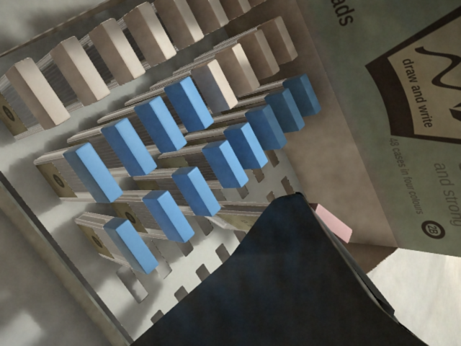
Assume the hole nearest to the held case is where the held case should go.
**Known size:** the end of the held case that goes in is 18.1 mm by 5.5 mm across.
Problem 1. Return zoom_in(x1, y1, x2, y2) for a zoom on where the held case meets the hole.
zoom_in(120, 120, 270, 270)
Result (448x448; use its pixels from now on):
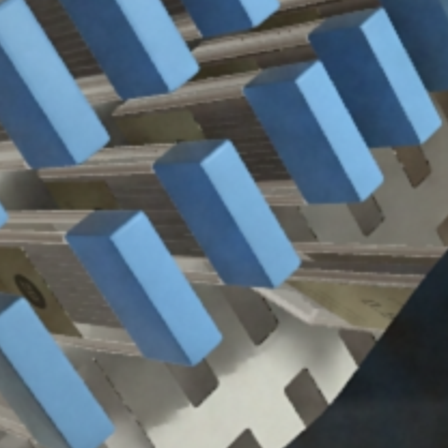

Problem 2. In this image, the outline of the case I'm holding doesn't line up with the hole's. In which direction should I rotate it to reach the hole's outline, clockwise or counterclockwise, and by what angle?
Clockwise, 23.4°.

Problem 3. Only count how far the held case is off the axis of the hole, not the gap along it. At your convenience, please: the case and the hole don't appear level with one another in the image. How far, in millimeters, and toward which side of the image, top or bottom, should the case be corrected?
Toward the bottom, 1.6 mm

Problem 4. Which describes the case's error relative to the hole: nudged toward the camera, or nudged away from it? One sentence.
It's nudged away from the camera.

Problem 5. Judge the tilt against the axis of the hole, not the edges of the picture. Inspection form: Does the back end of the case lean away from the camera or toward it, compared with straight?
The back end leans 6.3° toward the camera.

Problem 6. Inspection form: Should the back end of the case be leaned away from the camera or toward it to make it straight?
The back end should be leaned 6.3° away from the camera.
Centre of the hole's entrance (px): (241, 292)
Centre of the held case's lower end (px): (274, 283)
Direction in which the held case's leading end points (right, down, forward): [-0.56, 0.05, 0.83]
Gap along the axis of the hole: 2.6 mm
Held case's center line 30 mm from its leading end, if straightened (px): (409, 292)
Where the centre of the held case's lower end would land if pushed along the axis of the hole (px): (263, 283)
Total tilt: 6.3 degrees
